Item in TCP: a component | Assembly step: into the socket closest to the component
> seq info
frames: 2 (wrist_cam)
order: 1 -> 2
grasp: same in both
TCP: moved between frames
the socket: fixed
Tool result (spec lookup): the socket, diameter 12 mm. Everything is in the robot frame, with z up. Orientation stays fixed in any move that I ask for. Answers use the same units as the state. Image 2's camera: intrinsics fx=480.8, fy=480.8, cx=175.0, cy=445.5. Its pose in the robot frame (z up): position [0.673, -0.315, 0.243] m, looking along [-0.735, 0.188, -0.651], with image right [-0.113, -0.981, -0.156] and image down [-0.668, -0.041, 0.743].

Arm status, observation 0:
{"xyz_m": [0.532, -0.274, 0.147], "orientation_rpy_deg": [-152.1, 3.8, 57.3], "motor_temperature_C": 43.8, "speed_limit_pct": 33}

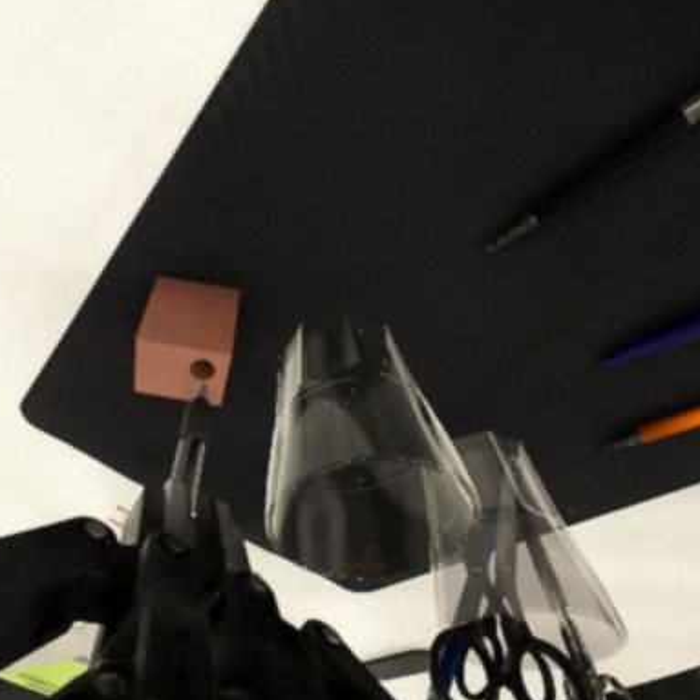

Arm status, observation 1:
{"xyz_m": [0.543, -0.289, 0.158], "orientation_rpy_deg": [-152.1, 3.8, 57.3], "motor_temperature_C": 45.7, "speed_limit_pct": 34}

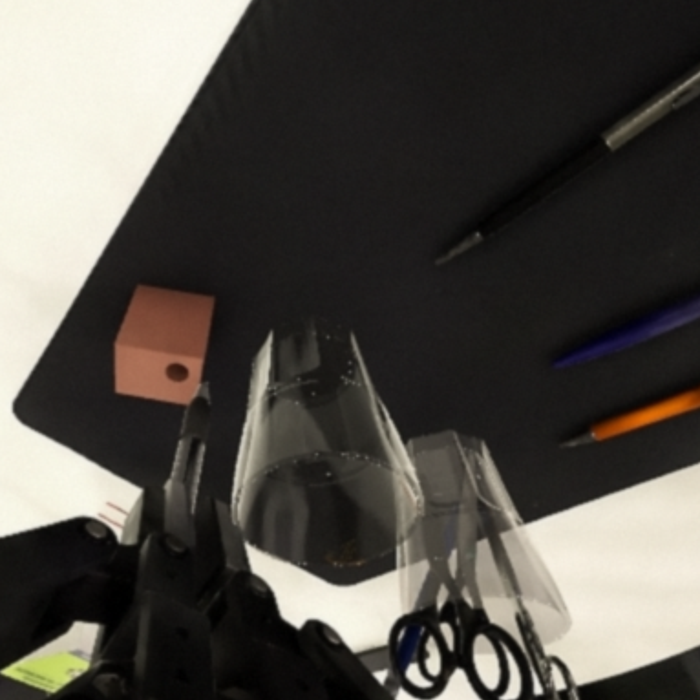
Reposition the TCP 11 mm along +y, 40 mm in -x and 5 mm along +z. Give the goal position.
[0.503, -0.278, 0.163]

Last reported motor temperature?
45.7 C

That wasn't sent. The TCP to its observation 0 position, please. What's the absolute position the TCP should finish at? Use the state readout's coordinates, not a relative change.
[0.532, -0.274, 0.147]
